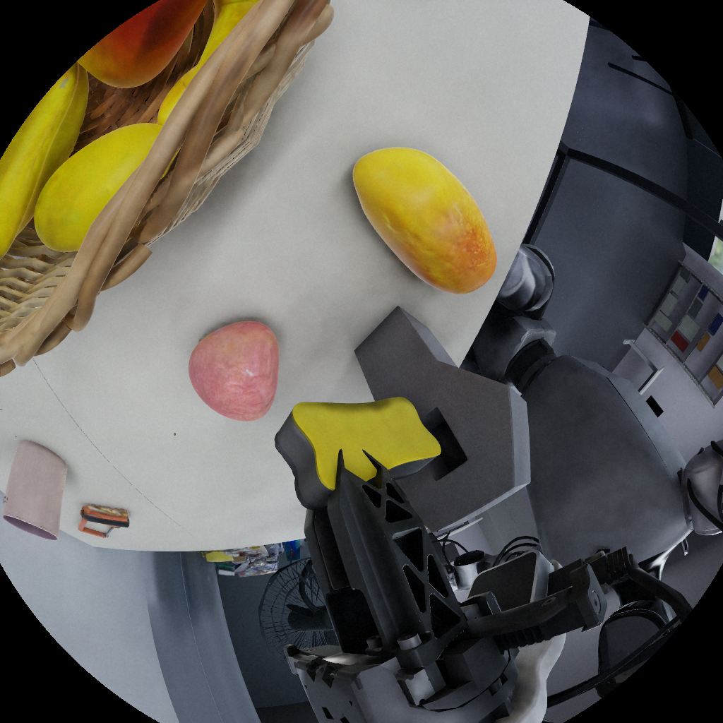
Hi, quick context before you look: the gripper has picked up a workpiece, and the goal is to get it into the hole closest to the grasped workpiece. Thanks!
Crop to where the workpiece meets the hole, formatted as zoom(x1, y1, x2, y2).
zoom(260, 260, 570, 570)
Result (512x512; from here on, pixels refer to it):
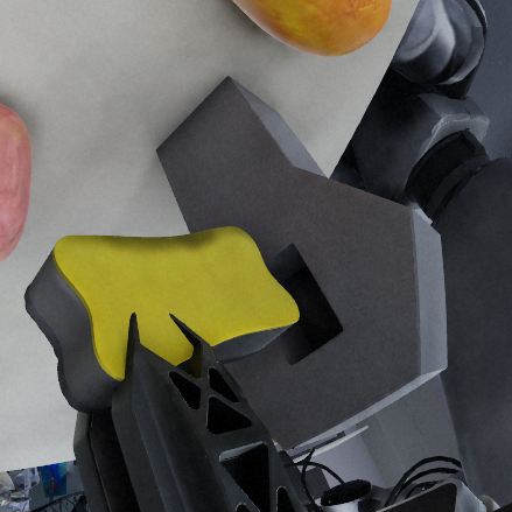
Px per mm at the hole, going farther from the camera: 2.6
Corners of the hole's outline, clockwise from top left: x=247, y=277, x=293, y=240, x=344, y=331, x=290, y=367
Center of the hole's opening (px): x=292, y=303
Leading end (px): x=253, y=288
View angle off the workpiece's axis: 36 degrees

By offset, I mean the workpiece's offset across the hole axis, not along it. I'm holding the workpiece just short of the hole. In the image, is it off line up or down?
up
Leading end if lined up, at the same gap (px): x=262, y=297

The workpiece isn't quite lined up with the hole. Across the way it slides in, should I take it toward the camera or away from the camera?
toward

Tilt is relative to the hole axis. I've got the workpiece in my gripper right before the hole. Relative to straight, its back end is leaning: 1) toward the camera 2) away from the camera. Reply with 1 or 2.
1

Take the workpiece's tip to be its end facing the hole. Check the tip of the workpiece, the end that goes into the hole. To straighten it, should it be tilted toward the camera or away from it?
Toward the camera

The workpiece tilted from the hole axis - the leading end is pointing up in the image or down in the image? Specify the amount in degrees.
15 degrees up
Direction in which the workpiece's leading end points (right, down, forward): [0.70, 0.05, 0.71]
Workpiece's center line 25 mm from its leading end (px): x=200, y=301

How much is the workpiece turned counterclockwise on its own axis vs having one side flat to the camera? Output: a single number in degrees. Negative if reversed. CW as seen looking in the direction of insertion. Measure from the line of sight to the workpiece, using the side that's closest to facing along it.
24
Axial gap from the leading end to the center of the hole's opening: 18.1 mm
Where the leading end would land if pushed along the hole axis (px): x=283, y=294

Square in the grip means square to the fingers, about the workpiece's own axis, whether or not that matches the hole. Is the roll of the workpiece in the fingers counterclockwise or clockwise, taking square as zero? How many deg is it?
1 degree counterclockwise
